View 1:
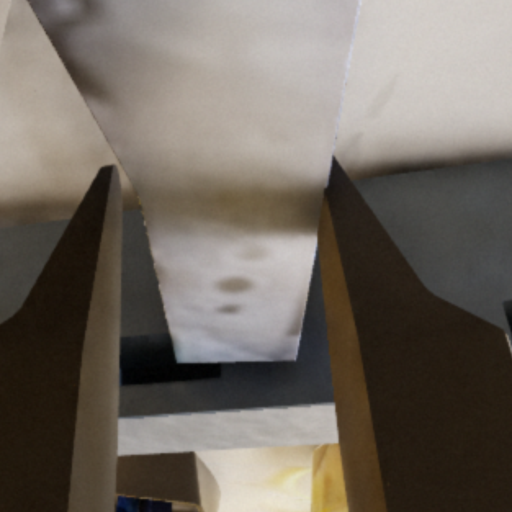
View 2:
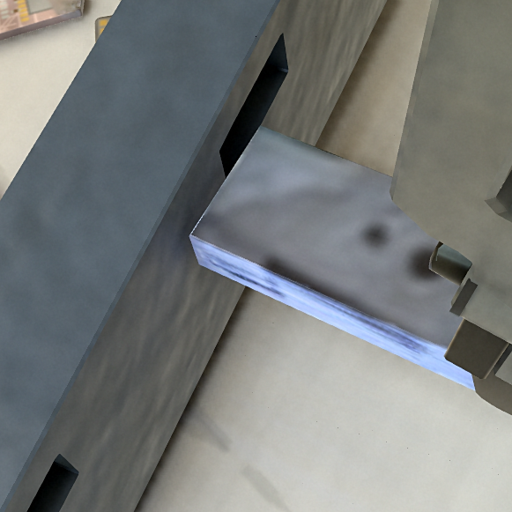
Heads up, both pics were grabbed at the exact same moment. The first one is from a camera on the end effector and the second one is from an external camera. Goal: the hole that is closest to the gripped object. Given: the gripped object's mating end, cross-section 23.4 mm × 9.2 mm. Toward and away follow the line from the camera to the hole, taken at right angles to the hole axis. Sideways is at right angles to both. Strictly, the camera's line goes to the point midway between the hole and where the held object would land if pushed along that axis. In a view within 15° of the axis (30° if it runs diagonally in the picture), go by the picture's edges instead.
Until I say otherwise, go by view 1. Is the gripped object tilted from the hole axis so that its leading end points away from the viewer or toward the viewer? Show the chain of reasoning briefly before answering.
If it were straight, the gripped object would be seen about 26° from end-on
It's seen about 21° from end-on
Its rear end leans 26 - 21 = 5° toward the viewer, so its leading end points away from the viewer
Answer: Away

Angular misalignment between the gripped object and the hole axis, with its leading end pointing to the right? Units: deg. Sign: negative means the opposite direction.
-4
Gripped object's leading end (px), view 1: (234, 341)
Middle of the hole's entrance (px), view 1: (158, 357)
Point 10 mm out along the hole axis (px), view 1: (146, 337)
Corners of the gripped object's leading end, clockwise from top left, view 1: (176, 321), (293, 318), (296, 362), (175, 364)
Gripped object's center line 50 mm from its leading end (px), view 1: (218, 202)
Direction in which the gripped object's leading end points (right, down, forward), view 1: [0.15, 0.44, 0.89]
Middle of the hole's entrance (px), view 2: (255, 108)
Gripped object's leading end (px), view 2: (228, 193)
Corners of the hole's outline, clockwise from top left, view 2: (283, 28), (288, 71), (227, 187), (218, 150)
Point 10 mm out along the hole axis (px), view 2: (312, 125)
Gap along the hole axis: 2.2 mm
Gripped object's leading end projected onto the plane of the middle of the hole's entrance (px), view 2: (216, 189)
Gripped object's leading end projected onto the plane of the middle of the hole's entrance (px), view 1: (235, 346)
